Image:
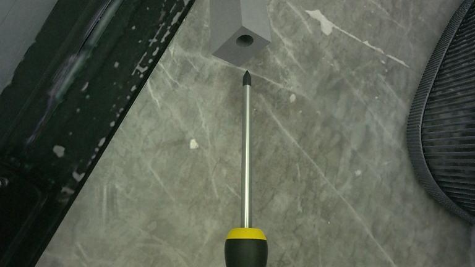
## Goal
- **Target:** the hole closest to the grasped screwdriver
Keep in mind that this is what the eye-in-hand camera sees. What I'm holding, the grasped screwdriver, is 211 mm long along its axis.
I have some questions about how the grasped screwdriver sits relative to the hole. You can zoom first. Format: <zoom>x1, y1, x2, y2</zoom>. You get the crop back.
<zoom>200, 10, 300, 110</zoom>
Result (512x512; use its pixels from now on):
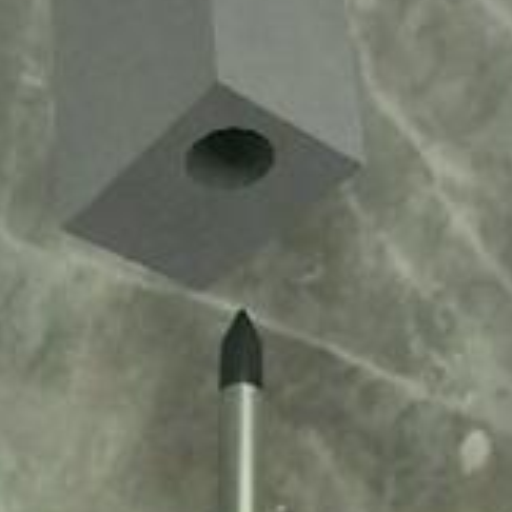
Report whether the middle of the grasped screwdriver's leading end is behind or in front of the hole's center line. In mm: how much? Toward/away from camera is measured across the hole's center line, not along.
Behind, 6.7 mm
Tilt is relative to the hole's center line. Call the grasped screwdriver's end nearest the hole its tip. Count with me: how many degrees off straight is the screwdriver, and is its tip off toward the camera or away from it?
5 degrees, away from the camera.
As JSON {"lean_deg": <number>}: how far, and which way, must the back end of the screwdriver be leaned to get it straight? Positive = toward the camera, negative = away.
{"lean_deg": -5}
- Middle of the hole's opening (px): (230, 159)
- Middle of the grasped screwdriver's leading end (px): (242, 311)
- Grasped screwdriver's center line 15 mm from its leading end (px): (241, 404)
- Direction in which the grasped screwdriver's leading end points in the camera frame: [0.02, -0.90, 0.44]
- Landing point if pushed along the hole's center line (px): (231, 193)
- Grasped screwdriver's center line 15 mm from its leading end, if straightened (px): (250, 409)
